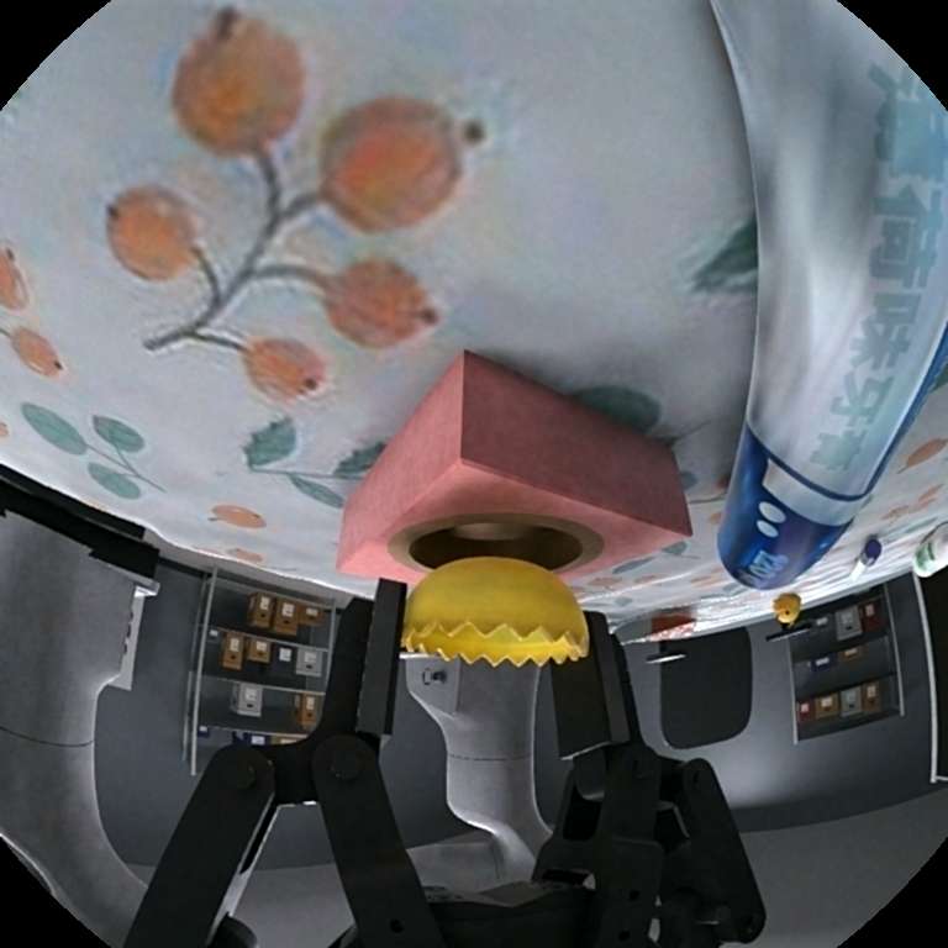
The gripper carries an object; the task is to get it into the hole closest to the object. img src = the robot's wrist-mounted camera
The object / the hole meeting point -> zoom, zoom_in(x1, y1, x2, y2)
zoom_in(360, 460, 650, 750)
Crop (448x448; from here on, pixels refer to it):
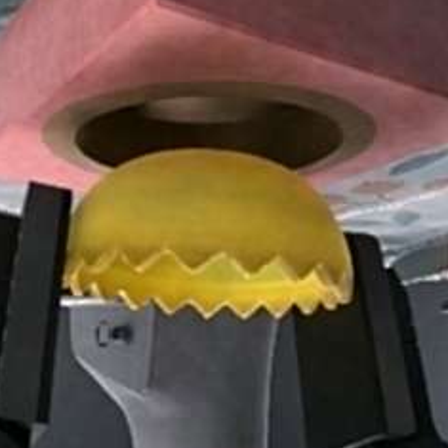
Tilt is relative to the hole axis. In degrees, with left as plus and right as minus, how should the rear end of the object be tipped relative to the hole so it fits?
-4°
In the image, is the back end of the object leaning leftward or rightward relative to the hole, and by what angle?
Leftward, 4°
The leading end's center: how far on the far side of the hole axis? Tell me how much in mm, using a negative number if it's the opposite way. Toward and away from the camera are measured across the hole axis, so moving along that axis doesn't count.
-0.3
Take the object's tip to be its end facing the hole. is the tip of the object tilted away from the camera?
yes
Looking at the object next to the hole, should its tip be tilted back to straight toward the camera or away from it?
Its tip should be tilted back toward the camera.
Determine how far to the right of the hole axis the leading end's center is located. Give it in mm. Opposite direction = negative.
0.1
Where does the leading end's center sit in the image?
(209, 173)
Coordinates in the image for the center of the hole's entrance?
(209, 147)
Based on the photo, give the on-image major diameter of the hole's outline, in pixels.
268 px
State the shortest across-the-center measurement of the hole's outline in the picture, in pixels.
84 px
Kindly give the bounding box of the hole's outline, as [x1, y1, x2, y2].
[74, 97, 342, 181]
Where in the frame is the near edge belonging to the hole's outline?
(208, 96)
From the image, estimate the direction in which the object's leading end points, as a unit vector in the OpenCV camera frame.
[0.08, -0.83, 0.55]
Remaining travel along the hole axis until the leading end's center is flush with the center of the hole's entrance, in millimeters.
4.8 mm
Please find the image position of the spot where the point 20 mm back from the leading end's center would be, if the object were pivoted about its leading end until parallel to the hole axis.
(210, 291)
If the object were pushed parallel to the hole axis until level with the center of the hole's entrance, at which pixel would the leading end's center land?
(209, 147)
